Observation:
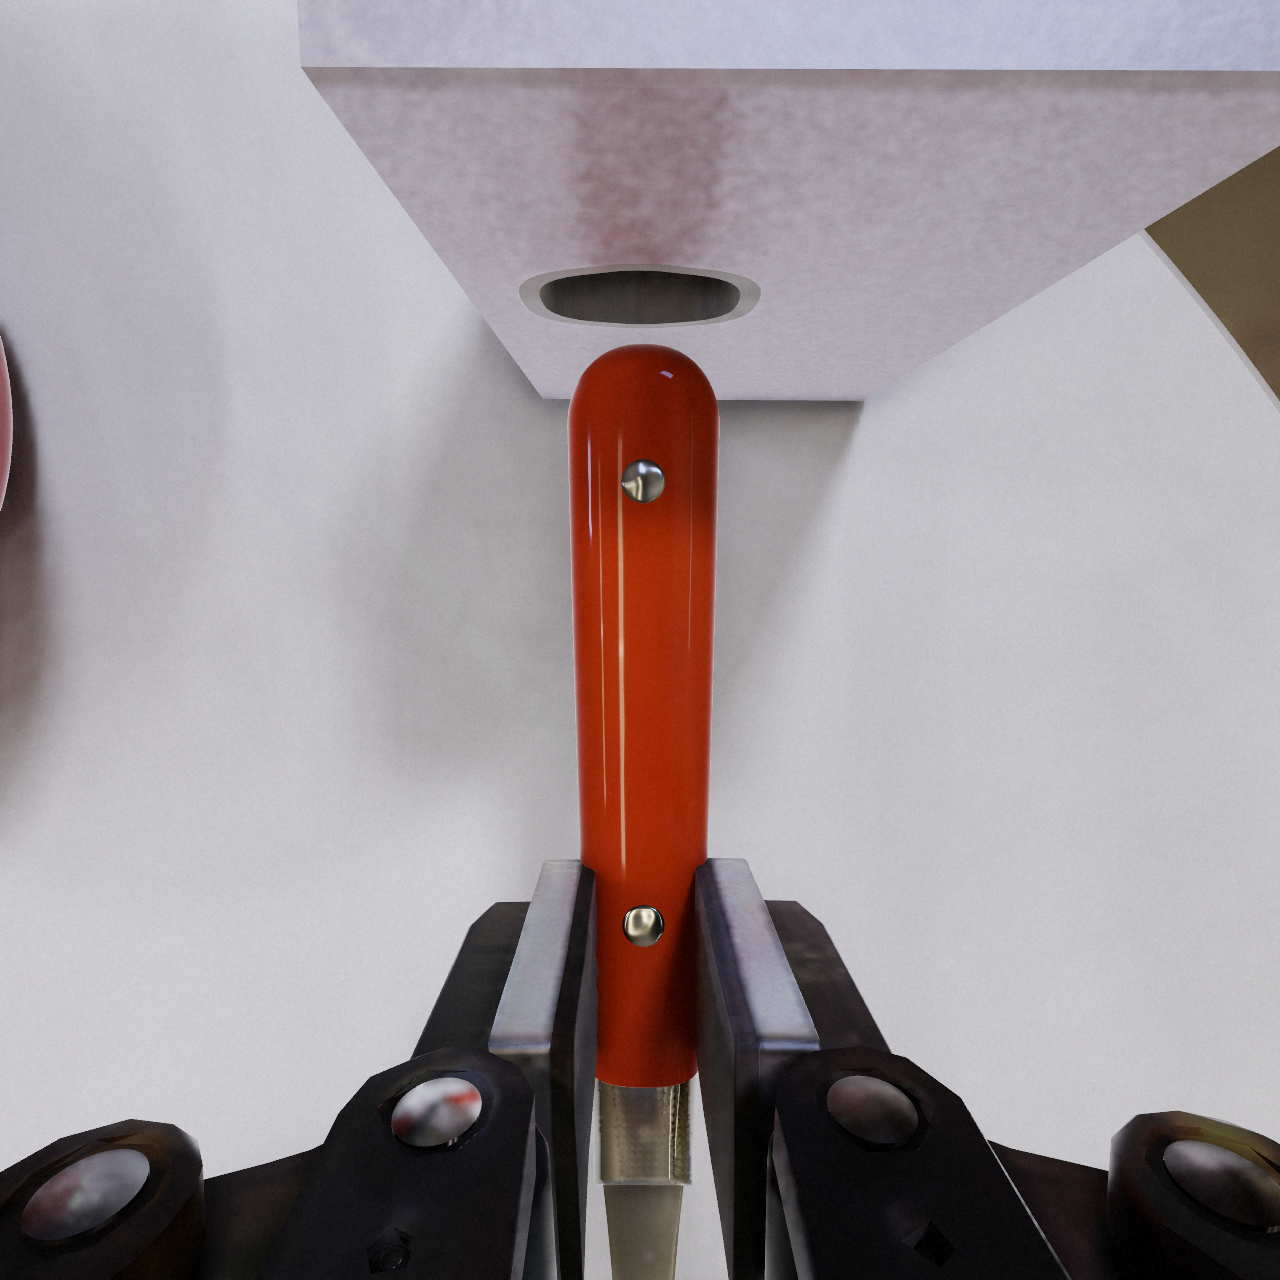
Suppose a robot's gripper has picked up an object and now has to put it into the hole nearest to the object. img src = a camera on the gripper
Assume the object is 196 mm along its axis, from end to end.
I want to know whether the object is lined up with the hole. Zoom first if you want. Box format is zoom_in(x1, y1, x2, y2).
zoom_in(200, 160, 940, 900)
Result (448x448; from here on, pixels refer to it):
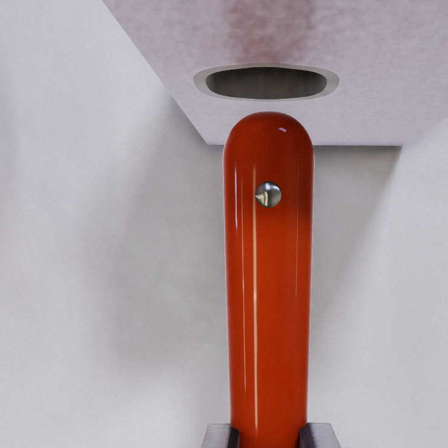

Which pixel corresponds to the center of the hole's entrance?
(266, 85)

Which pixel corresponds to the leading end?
(268, 113)

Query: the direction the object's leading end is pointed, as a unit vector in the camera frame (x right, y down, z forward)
[0.00, -1.00, -0.05]

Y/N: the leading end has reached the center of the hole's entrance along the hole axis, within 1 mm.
no

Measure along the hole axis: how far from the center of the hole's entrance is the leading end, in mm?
5 mm

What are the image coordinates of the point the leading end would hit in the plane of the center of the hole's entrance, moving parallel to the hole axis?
(268, 84)

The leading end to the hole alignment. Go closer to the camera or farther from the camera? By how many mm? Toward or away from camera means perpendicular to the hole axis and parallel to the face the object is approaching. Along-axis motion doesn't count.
0 mm

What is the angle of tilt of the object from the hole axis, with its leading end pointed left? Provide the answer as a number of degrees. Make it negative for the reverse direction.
0

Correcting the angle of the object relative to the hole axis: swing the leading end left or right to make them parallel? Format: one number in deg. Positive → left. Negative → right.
0

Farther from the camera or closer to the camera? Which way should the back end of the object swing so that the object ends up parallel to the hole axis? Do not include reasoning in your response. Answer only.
farther

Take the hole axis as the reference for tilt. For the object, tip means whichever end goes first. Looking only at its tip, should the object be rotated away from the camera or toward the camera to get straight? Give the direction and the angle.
Toward the camera, 5°

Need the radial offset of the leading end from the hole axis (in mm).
1
